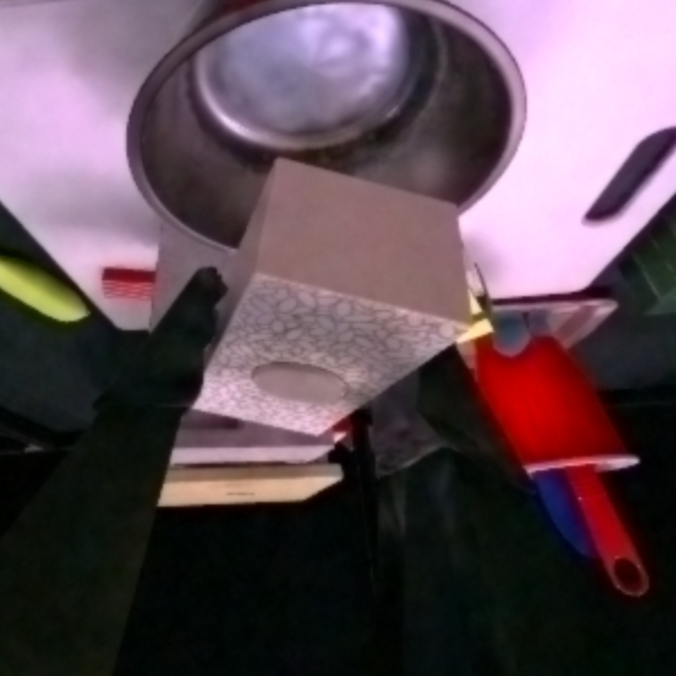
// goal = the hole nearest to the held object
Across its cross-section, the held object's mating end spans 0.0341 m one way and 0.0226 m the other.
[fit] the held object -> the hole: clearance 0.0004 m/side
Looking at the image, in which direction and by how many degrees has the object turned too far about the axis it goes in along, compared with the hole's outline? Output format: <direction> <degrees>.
clockwise 11
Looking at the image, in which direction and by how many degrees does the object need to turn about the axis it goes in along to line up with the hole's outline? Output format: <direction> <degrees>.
counterclockwise 11
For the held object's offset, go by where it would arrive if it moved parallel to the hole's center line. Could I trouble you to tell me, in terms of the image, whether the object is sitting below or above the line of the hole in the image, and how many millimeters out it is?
Below, 17 mm
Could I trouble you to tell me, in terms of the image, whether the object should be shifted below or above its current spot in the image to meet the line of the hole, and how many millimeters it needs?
Above, 17 mm
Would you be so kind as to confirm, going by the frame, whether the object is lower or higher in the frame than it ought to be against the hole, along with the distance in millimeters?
Lower, 17 mm
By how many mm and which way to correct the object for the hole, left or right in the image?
6 mm left
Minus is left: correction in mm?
-6 mm
